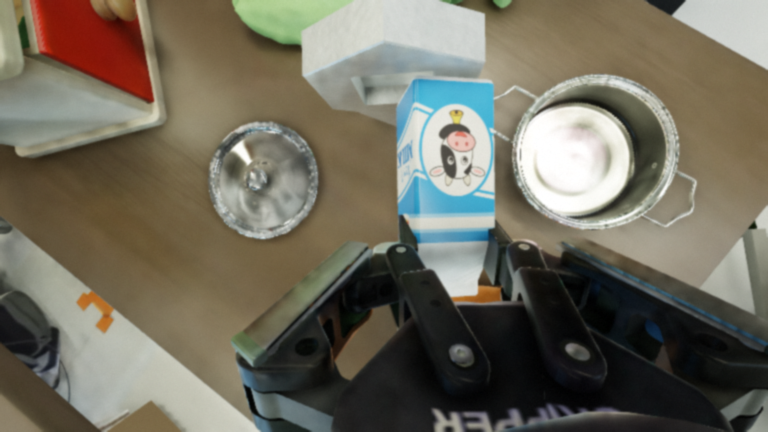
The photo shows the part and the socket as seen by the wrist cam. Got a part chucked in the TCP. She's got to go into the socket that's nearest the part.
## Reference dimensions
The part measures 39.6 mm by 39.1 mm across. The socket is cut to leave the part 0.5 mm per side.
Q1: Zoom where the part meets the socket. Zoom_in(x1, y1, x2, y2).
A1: zoom_in(220, 0, 570, 350)
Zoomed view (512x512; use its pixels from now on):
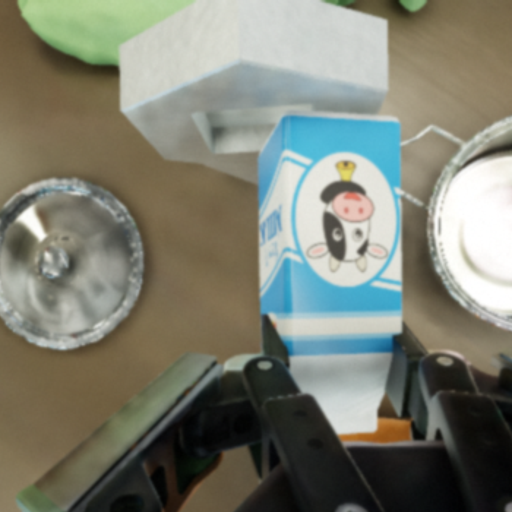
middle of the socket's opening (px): (256, 132)
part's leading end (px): (323, 134)
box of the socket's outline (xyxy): [188, 103, 315, 153]
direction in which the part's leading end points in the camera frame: [-0.01, -1.00, 0.00]
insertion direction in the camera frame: [-0.02, -1.00, -0.02]
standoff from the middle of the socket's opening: 2.8 mm
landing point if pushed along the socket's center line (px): (322, 126)
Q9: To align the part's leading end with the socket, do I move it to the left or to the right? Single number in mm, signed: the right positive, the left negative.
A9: -23.7
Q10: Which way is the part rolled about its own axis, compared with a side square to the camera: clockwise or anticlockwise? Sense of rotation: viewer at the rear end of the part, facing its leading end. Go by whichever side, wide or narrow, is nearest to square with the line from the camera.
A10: clockwise
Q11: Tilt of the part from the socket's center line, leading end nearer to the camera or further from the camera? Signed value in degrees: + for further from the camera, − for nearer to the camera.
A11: 1
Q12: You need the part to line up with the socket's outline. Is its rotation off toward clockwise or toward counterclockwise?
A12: It's off toward clockwise.
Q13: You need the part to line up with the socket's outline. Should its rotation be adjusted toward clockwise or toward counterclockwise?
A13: It should be adjusted toward counterclockwise.
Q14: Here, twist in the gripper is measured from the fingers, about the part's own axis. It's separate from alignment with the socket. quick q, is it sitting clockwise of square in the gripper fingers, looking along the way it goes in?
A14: yes
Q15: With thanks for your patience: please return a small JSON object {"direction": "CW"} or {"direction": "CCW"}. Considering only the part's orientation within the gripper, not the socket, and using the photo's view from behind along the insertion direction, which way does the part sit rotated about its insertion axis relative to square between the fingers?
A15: {"direction": "CW"}
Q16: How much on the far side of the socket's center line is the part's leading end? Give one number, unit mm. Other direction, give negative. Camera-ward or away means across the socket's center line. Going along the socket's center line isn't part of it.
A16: -1.5
